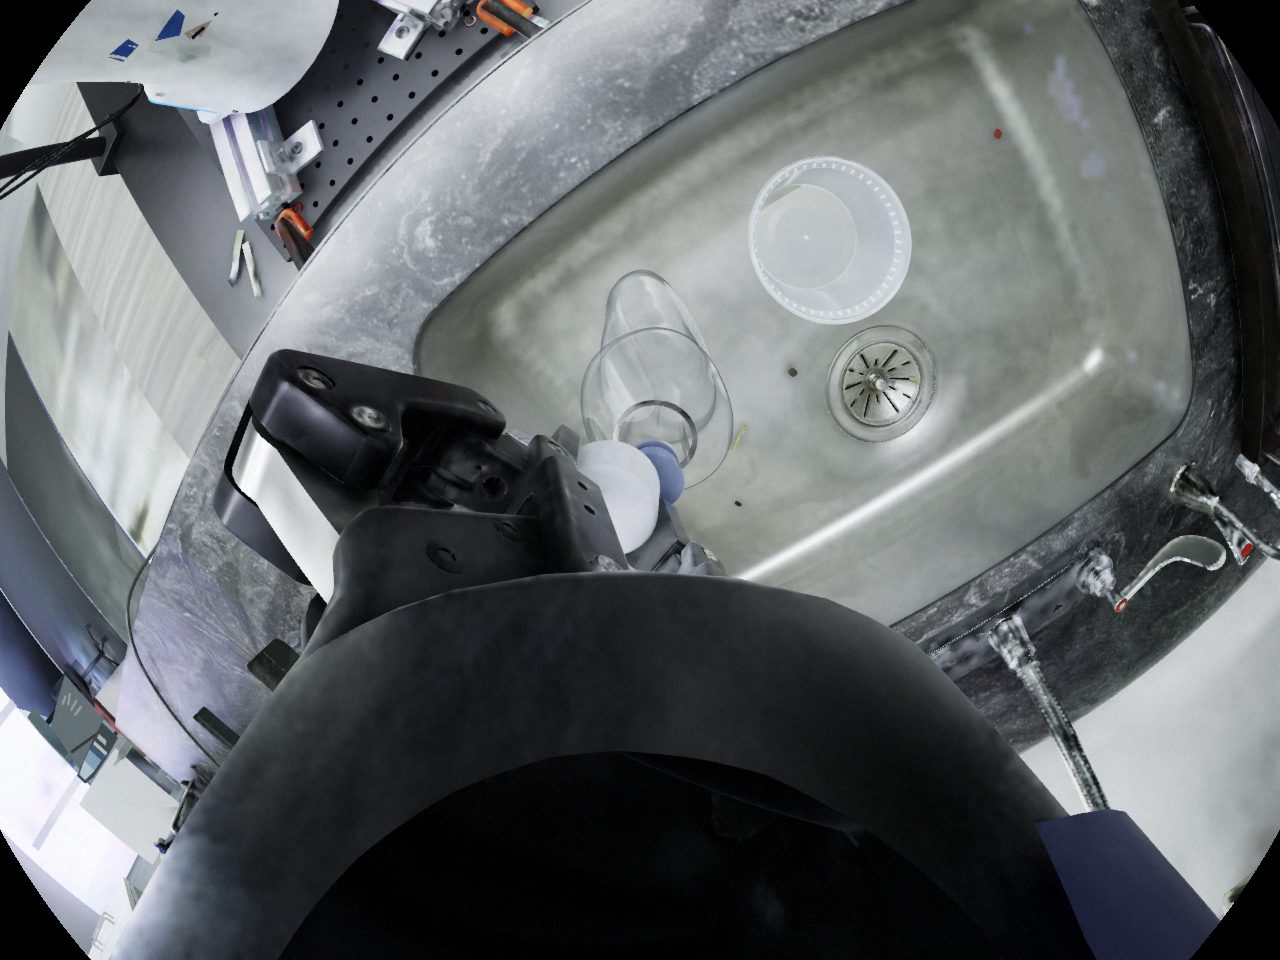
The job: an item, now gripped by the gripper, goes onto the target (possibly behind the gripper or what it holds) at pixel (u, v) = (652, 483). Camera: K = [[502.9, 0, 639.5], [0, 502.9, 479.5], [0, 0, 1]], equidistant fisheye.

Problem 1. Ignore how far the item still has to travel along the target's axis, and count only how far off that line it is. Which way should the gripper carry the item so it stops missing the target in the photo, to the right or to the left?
It should carry it to the right.
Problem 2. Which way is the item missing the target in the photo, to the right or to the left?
It's missing it to the left.
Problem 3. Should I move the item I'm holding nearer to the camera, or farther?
I should move it nearer.
